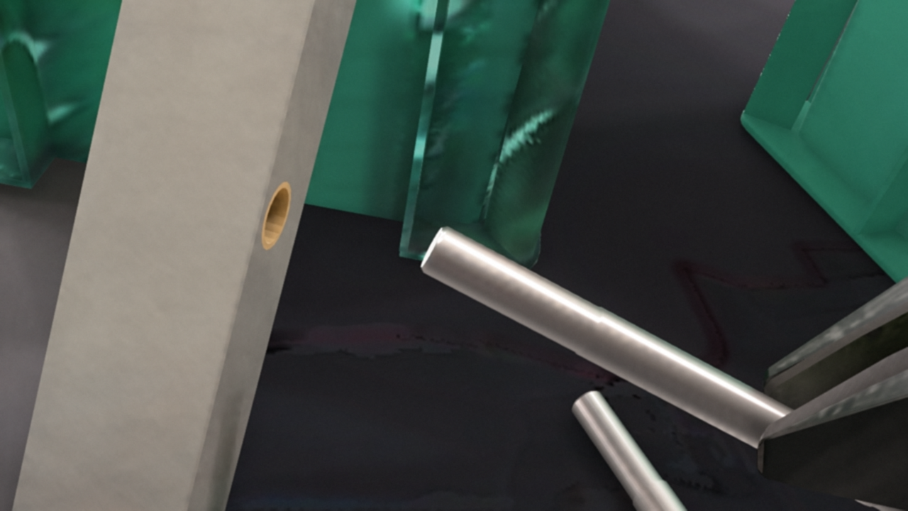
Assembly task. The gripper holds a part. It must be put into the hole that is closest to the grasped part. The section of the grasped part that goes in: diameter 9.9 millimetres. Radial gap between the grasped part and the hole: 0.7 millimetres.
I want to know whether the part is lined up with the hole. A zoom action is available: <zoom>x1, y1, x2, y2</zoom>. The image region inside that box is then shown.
<zoom>210, 10, 630, 430</zoom>
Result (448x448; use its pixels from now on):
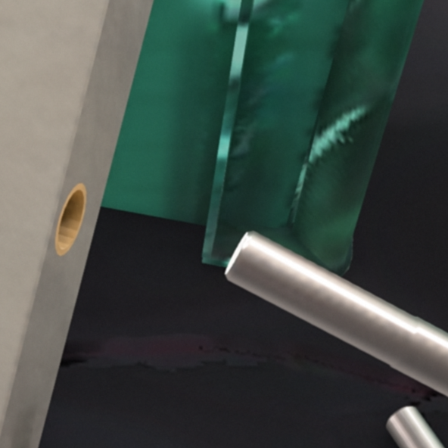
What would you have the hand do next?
Tilt the part's tail end 11° toward the top of the picture and 12° toward the viewer, pivoting on its leading end. Shift the part 2.9 mm toward the bottom of the picture and 0.5 mm away from the viewer. Then push it straight in.
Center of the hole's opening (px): [71, 219]
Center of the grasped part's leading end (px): [235, 252]
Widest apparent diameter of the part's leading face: 55 px
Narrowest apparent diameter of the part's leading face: 5 px
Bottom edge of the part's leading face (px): [222, 277]
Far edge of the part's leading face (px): [233, 251]
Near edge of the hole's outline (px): [61, 217]
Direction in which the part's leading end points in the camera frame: [-0.88, -0.46, -0.12]
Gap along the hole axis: 30.9 mm
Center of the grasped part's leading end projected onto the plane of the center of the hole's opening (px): [75, 204]
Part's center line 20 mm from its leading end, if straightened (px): [342, 285]
